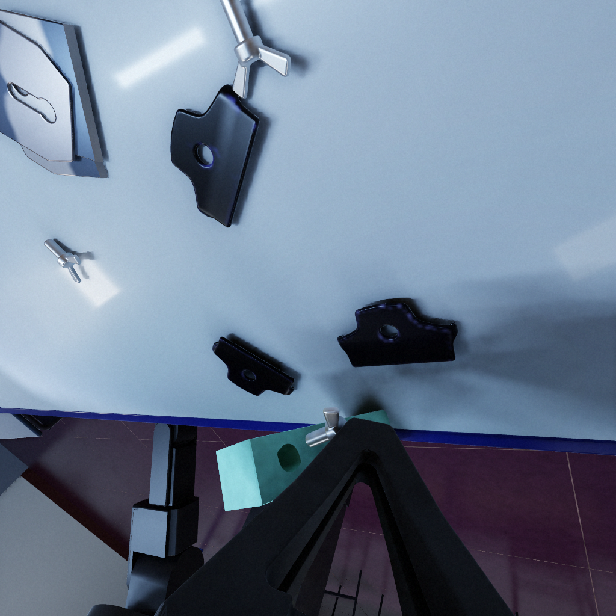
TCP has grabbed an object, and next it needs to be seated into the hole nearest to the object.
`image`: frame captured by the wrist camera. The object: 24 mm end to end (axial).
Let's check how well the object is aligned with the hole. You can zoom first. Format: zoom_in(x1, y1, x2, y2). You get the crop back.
zoom_in(260, 380, 380, 500)
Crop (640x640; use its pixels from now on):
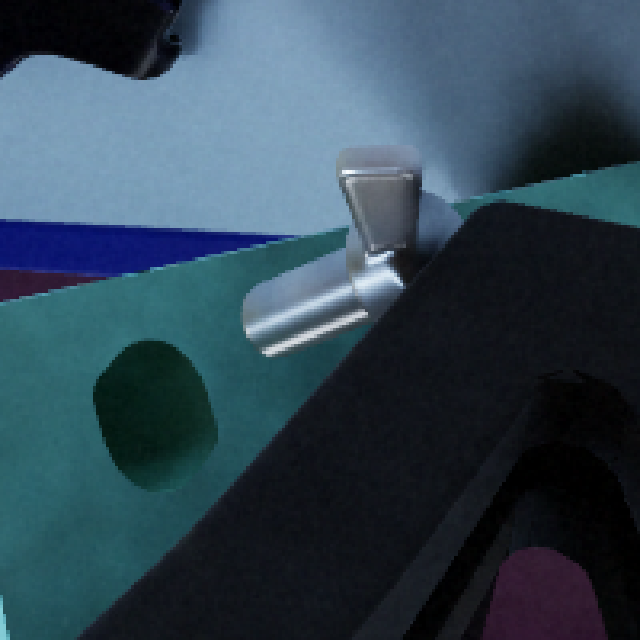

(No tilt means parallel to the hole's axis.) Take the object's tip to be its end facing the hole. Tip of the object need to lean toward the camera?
No

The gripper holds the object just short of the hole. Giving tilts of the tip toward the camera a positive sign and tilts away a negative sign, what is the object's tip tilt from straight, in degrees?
+3°

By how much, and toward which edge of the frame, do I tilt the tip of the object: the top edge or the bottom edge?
4° toward the top edge

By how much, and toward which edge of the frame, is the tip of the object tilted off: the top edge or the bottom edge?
4° toward the bottom edge

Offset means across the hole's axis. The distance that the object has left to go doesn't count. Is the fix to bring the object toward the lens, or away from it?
Toward the lens, 3 mm.
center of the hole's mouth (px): (156, 414)
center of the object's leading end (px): (264, 323)
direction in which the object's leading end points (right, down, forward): [-0.66, 0.49, 0.57]
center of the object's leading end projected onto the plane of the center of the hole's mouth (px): (172, 351)
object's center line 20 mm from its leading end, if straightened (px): (476, 259)
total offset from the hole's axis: 4 mm
